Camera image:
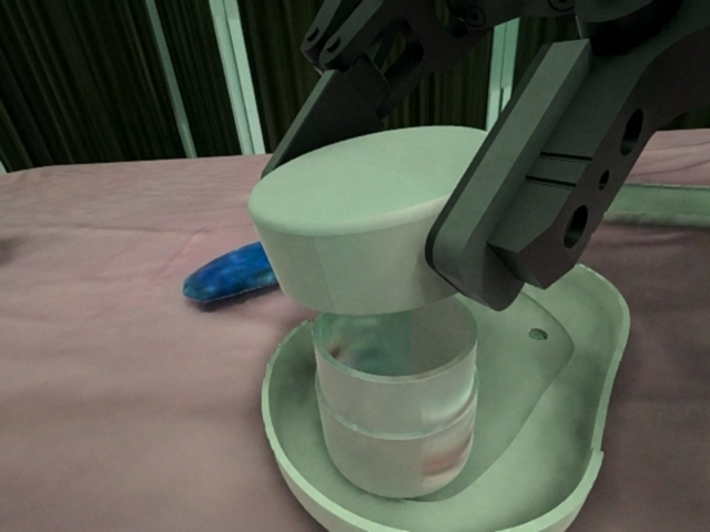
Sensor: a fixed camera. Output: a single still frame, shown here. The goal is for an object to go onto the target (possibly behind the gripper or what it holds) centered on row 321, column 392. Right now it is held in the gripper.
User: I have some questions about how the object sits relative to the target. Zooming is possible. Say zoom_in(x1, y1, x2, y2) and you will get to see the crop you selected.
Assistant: zoom_in(230, 100, 640, 510)
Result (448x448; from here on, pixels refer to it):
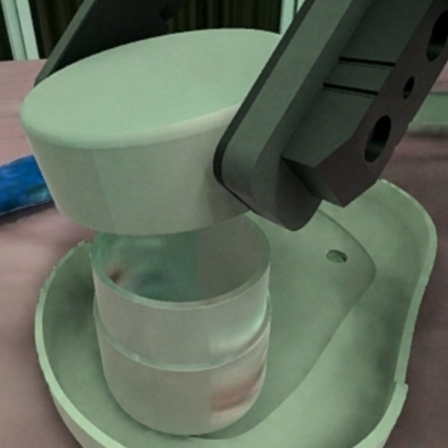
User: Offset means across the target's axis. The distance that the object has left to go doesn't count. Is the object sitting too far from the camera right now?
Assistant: No
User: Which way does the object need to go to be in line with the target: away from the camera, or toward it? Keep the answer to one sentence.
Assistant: It needs to go away from the camera.
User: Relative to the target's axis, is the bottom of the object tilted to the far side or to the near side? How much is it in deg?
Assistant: Far side, 5°
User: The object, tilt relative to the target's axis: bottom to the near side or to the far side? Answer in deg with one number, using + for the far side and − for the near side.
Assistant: 5
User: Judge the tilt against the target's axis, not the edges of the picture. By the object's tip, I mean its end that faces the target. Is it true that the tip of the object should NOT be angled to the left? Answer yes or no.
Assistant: no
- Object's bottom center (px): x=169, y=152
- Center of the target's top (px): x=177, y=242
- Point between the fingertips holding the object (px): x=142, y=135
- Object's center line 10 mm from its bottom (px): x=161, y=111
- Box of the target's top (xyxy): [89, 197, 270, 309]
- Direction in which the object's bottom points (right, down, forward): [0.21, 0.82, 0.53]
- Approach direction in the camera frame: [0.08, 0.88, 0.46]
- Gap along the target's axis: 25.9 mm
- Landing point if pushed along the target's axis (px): x=174, y=246
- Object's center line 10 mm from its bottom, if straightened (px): x=167, y=109
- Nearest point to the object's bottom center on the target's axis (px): x=174, y=149
